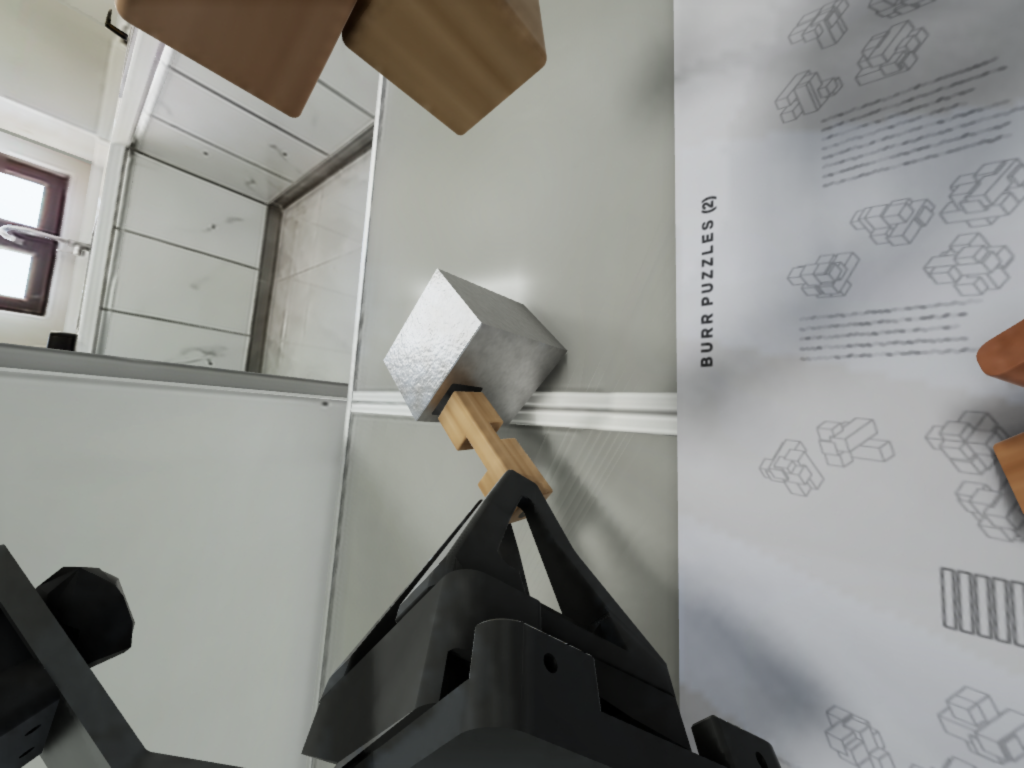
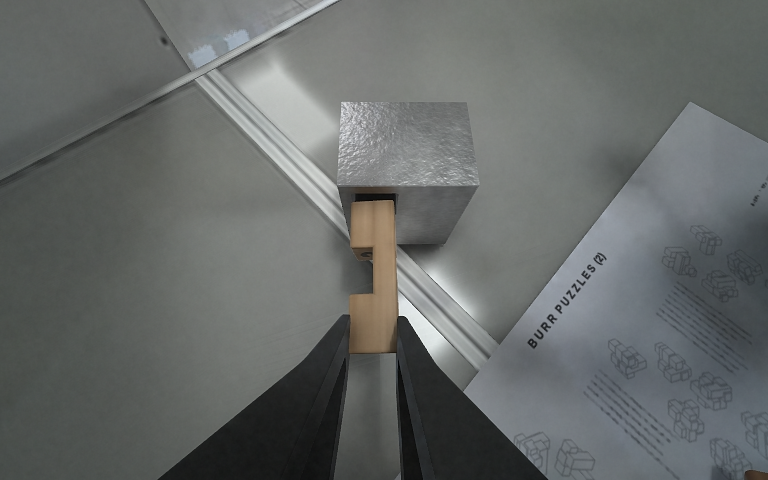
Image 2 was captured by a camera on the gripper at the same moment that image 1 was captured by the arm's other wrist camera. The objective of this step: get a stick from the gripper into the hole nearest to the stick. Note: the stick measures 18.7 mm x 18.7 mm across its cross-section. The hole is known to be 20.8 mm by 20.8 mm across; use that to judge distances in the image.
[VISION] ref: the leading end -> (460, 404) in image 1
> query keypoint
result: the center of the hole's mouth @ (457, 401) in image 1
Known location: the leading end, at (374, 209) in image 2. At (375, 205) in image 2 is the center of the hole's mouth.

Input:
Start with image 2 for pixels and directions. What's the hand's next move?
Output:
Roll the stick 5° clockwise, as seen from its rear end. Then push it straight in.
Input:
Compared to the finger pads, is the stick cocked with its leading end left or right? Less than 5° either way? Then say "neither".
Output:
neither
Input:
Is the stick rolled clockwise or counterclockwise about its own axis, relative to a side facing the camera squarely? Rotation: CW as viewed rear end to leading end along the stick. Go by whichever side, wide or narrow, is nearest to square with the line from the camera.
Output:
counterclockwise
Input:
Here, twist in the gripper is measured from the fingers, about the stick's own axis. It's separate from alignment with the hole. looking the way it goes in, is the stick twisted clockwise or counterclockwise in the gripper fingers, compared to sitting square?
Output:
counterclockwise
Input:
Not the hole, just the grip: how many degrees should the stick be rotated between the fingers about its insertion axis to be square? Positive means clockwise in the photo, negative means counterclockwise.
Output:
5°
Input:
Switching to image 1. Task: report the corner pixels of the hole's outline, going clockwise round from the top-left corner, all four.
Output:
(452, 383), (483, 387), (462, 416), (430, 414)
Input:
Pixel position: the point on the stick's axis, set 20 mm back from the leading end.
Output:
(479, 434)
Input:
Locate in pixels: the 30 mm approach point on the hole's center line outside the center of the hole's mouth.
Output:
(486, 446)
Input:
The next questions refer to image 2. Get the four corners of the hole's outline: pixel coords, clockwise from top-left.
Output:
(350, 193), (398, 193), (396, 215), (354, 215)
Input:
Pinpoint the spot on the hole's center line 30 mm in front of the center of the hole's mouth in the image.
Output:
(375, 267)
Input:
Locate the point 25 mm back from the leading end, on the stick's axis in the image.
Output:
(374, 261)
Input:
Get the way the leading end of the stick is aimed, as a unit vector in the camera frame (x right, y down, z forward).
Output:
[-0.02, -0.93, 0.36]
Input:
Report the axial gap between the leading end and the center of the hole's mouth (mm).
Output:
2.2
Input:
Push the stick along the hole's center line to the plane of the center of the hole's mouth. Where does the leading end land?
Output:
(374, 205)
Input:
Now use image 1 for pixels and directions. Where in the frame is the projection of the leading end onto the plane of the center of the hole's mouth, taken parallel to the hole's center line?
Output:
(458, 401)
